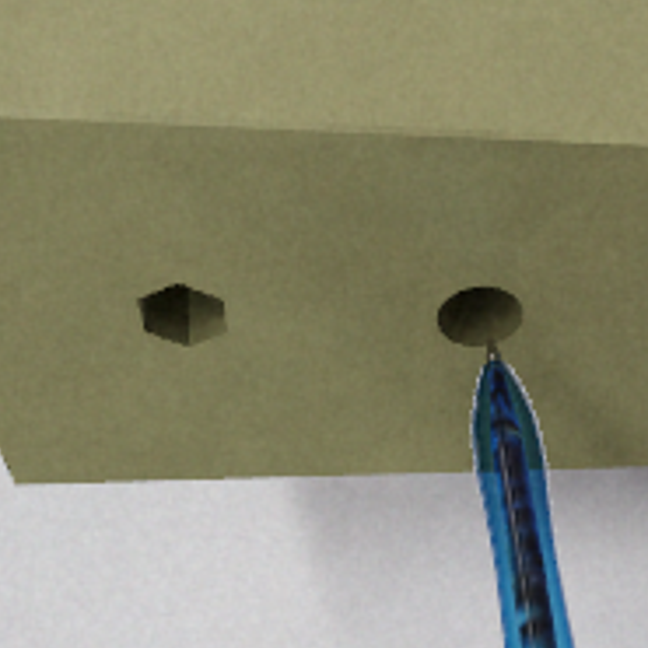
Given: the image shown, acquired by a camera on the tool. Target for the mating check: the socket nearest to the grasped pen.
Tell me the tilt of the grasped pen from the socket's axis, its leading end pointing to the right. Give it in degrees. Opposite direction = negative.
0.2

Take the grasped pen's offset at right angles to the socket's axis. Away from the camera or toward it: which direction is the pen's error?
Toward the camera.

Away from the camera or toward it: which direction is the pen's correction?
Away from the camera.

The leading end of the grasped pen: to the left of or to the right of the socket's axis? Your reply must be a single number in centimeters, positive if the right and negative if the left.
0.1

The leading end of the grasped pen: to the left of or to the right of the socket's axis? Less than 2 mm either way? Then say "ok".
ok
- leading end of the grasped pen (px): (490, 338)
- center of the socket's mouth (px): (480, 317)
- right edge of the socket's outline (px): (523, 311)
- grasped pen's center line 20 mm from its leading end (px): (509, 456)
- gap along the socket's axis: 0.7 cm
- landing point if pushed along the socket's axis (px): (484, 297)
